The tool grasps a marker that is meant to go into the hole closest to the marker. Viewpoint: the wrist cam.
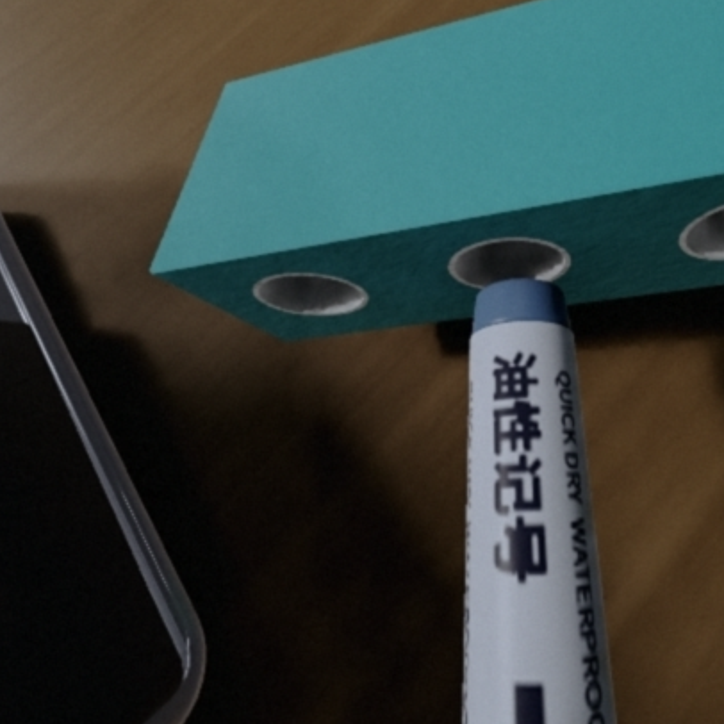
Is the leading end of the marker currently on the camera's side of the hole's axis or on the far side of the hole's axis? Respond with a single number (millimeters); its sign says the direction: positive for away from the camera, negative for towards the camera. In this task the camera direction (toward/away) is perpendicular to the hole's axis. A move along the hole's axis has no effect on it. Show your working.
Leading end at [519, 294], hole at [509, 266]
Gap along the axis ≈ 3.7 mm
Pushed straight in, it lands at [518, 275]
Its miss has a component of 9.5 px away from the camera
Scale that way ≈ 2.61 px/mm
Offset = 9.5 / 2.61 = 3.6 mm
Final answer: 3.6
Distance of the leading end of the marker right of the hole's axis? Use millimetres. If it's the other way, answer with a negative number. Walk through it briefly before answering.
Leading end at [519, 294], hole at [509, 266]
Gap along the axis ≈ 3.7 mm
Pushed straight in, it lands at [518, 275]
Its miss has a component of 8.9 px right
Scale that way ≈ 5.67 px/mm
Offset = 8.9 / 5.67 = 1.6 mm
Final answer: 1.6
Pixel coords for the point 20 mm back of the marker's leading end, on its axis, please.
[525, 414]
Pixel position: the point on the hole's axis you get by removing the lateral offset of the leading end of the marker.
[510, 285]
